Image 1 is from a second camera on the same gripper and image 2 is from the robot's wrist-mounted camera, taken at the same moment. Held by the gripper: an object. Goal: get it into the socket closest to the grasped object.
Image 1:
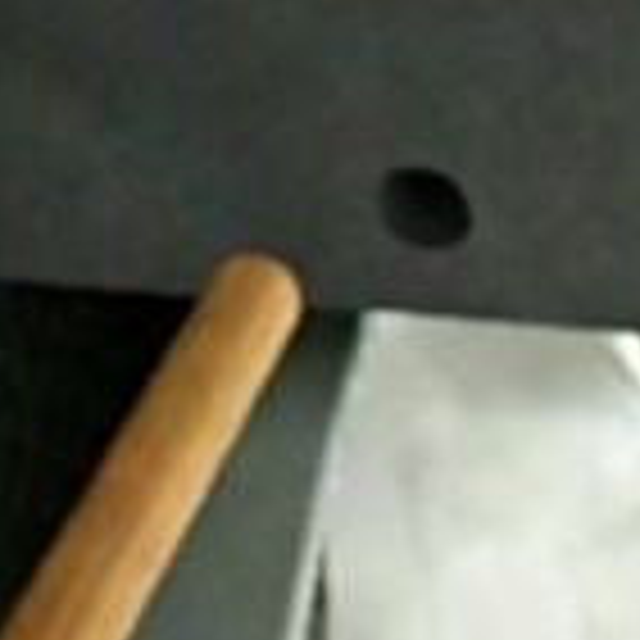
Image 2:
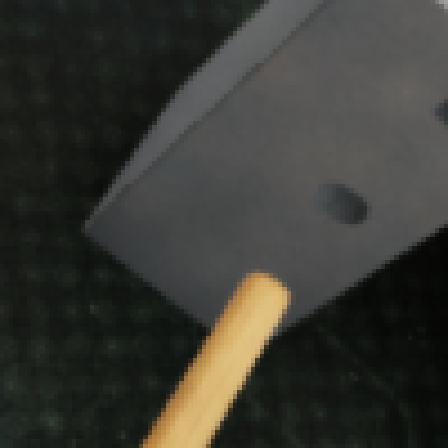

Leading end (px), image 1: (263, 282)
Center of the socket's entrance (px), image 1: (423, 208)
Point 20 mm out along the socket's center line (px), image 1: (314, 412)
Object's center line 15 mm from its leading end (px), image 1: (172, 442)
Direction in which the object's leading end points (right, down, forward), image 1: [0.39, -0.51, 0.76]
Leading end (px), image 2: (269, 285)
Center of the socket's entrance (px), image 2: (341, 203)
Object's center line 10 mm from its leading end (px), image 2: (228, 355)
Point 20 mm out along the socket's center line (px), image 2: (258, 342)
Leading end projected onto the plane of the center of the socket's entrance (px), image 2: (306, 225)
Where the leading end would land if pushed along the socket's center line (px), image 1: (313, 195)
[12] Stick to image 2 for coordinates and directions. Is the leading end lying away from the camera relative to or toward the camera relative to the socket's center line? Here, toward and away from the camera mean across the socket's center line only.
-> Away
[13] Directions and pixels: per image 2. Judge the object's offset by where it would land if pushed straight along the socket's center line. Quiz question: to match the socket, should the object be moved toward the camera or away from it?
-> Toward it
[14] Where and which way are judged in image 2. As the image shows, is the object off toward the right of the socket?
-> No
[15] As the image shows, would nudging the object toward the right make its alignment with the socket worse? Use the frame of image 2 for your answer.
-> No
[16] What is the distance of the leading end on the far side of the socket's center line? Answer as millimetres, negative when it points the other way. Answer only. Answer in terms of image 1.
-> 3.6
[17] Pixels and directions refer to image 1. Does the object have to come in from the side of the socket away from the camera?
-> Yes
